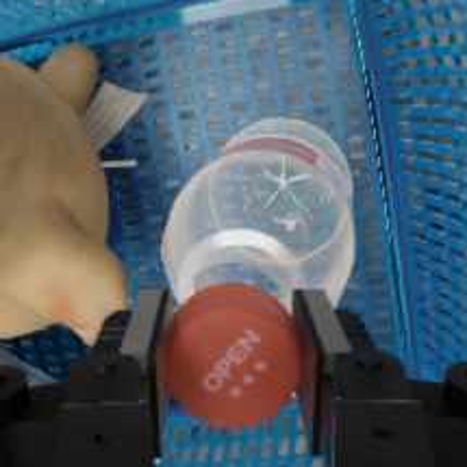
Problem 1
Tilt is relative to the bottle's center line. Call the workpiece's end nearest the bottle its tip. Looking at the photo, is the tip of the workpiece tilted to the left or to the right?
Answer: To the left.

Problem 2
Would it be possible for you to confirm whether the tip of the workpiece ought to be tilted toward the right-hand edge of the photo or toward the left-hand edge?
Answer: It ought to be tilted toward the right-hand edge.

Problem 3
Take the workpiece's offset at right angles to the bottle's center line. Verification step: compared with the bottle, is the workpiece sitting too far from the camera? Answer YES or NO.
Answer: YES

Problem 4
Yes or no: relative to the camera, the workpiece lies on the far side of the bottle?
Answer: Yes

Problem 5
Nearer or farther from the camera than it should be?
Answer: farther

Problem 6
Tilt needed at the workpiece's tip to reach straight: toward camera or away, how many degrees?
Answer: Toward, 5°

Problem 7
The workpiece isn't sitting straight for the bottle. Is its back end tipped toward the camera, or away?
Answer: Toward

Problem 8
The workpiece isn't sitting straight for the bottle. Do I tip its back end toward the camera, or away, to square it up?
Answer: Away

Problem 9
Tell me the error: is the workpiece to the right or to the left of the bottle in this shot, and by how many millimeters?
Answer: To the right, 2 millimeters

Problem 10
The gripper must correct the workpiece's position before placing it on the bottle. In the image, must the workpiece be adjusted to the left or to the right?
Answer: To the left
